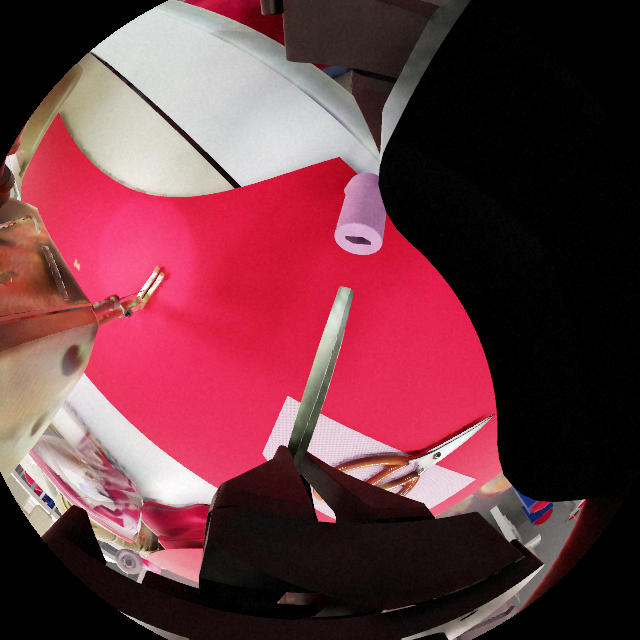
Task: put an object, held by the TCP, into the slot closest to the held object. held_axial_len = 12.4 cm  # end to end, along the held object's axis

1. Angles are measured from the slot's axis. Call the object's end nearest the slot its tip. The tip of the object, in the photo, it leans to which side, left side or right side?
right

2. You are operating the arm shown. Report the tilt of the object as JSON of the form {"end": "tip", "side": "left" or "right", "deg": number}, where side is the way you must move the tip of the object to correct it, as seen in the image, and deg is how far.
{"end": "tip", "side": "left", "deg": 3.5}

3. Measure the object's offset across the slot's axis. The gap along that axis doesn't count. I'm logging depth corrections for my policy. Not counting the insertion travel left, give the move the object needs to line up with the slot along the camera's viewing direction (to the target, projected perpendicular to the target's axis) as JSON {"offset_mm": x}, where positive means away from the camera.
{"offset_mm": -5}

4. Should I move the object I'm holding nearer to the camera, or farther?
I should move it nearer.

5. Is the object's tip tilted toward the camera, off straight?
Yes.
